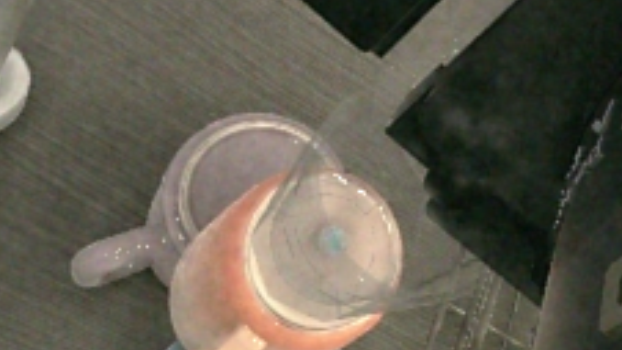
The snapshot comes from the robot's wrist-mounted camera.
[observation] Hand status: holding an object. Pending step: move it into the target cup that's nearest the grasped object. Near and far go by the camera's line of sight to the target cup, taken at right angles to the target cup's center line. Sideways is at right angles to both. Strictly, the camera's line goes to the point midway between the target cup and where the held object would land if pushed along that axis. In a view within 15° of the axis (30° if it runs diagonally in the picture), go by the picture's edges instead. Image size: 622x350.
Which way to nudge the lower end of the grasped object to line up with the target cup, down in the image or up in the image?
Down

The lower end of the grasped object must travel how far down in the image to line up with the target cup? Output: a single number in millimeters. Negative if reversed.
7.5

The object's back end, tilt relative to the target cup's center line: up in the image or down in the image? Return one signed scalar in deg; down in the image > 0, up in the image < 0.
1

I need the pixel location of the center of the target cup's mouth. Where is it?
(424, 183)

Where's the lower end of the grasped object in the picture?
(459, 135)

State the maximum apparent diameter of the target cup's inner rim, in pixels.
211

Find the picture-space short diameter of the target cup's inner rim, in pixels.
181

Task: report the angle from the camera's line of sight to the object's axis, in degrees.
37

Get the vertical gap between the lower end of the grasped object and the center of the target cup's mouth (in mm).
32.1

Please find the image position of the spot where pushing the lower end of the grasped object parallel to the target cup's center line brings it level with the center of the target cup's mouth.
(413, 166)

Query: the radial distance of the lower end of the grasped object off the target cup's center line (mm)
7.5
